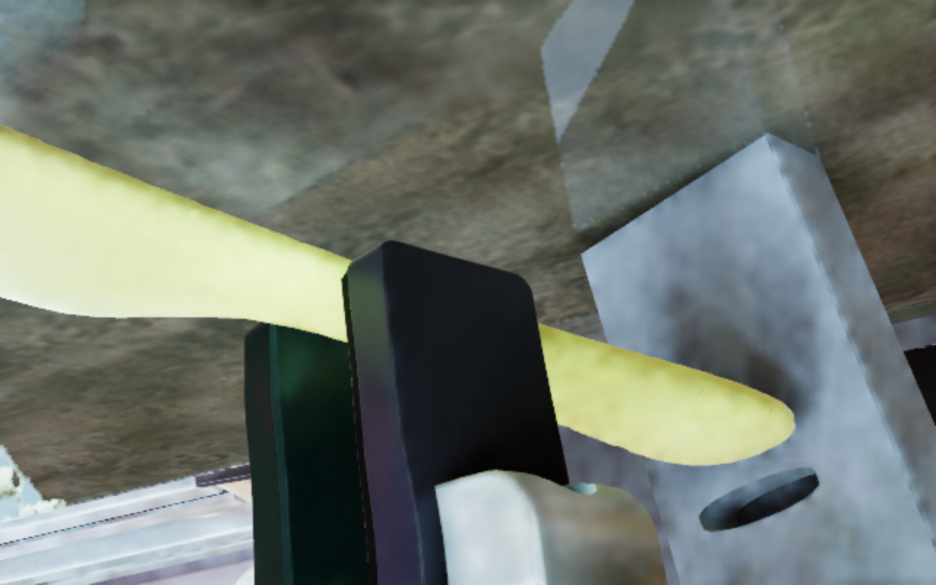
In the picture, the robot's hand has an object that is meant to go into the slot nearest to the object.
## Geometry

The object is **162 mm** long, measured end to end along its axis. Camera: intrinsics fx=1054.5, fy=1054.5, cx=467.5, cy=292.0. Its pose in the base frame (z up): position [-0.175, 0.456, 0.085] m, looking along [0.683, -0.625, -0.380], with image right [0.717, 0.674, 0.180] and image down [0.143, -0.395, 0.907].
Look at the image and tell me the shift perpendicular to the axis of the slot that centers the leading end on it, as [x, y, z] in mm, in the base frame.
[0.0, -5.3, 7.6]
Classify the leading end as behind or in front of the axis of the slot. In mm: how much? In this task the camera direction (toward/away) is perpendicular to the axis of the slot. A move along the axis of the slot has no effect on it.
2.5 mm in front
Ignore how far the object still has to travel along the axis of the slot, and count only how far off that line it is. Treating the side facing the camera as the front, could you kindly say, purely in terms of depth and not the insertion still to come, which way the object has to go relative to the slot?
Toward the back
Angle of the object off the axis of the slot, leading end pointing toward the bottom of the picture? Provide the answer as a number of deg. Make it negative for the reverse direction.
7
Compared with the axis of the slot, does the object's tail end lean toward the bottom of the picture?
no
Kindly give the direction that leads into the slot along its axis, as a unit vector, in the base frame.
[1.00, 0.00, 0.00]
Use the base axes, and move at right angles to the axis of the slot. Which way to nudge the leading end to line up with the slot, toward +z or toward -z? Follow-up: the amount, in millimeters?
7.6 mm +z
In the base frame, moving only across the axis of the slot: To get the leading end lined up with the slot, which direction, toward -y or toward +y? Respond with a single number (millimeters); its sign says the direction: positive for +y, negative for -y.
-5.3
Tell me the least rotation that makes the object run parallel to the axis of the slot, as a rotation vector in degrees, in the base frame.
[0, 7, 1]
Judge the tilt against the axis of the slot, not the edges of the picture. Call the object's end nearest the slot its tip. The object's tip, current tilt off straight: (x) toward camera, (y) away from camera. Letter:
x
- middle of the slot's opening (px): [756, 500]
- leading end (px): [763, 445]
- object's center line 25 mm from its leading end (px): [671, 416]
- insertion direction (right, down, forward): [0.72, 0.14, 0.68]
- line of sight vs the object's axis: 33°
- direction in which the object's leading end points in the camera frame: [0.72, 0.26, 0.64]
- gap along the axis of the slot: 2.1 mm
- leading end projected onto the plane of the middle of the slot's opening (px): [770, 446]
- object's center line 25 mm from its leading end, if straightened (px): [673, 438]
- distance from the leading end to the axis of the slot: 9.2 mm
